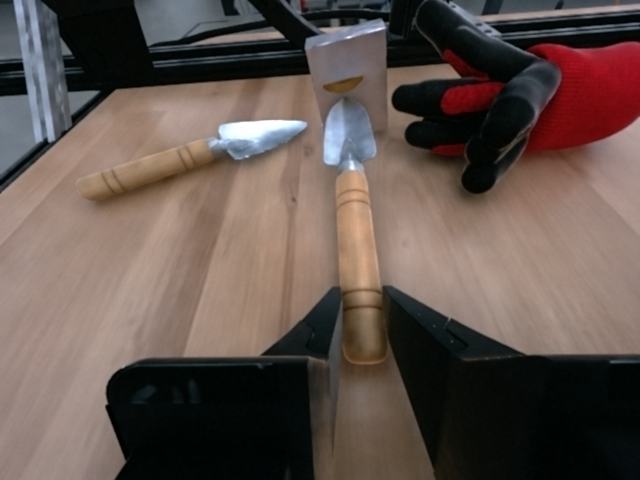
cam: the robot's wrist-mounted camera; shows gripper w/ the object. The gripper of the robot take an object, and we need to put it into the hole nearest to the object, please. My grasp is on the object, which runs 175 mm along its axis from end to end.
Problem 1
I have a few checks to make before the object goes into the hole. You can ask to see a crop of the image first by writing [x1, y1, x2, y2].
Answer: [290, 40, 420, 170]
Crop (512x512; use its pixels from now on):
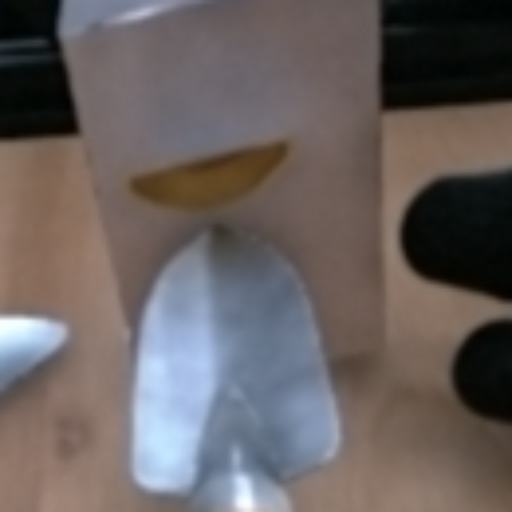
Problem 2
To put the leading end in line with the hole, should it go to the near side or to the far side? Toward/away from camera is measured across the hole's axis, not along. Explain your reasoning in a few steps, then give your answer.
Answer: Leading end at (214, 224), hole at (210, 184)
Gap along the axis ≈ 1.4 mm
Pushed straight in, it lands at (214, 220)
Its miss has a component of 37.1 px to the far side
Scale that way ≈ 5.79 px/mm
Offset = 37.1 / 5.79 = 6.4 mm
Answer: Near side
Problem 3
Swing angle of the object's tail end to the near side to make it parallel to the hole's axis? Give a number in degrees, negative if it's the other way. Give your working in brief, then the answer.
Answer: Leading end at (214, 224)
50 mm back along its center line: (228, 405)
If it were straight, that would be at (232, 369)
The difference has a component of 36.2 px to the far side
At about 5.87 px/mm, that's 36.2 / 5.87 = 6.2 mm
Its tail end leans asin(6.2 / 50) = 7° that way, so its leading end points to the near side
Answer: +7
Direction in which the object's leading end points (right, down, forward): [0.00, -0.86, 0.52]
